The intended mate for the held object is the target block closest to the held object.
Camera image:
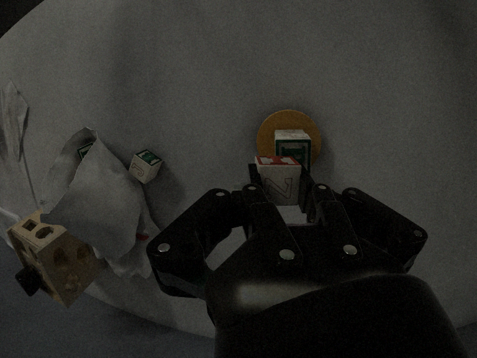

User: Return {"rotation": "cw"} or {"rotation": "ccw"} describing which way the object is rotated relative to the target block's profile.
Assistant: {"rotation": "cw"}
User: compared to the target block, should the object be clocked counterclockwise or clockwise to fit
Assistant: counterclockwise
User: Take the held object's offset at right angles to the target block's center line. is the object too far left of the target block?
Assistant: yes
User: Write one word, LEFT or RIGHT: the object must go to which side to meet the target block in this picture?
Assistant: RIGHT
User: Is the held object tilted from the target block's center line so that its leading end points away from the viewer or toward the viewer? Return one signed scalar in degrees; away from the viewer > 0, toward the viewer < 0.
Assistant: 1
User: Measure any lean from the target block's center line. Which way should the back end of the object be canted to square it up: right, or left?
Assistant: It should be canted left.
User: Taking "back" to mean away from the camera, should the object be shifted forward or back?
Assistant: forward
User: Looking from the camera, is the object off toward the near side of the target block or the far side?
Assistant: Far side
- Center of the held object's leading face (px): (272, 173)
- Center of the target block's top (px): (293, 157)
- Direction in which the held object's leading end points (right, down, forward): [-0.01, -0.31, 0.95]
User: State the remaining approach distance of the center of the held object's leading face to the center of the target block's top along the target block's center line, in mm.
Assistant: Hard to tell when looking along the axis: about 0 to 16 mm. A side view would help.
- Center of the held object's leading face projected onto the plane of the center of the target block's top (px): (273, 171)
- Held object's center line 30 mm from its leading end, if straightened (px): (271, 187)
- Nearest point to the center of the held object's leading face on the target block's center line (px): (293, 158)
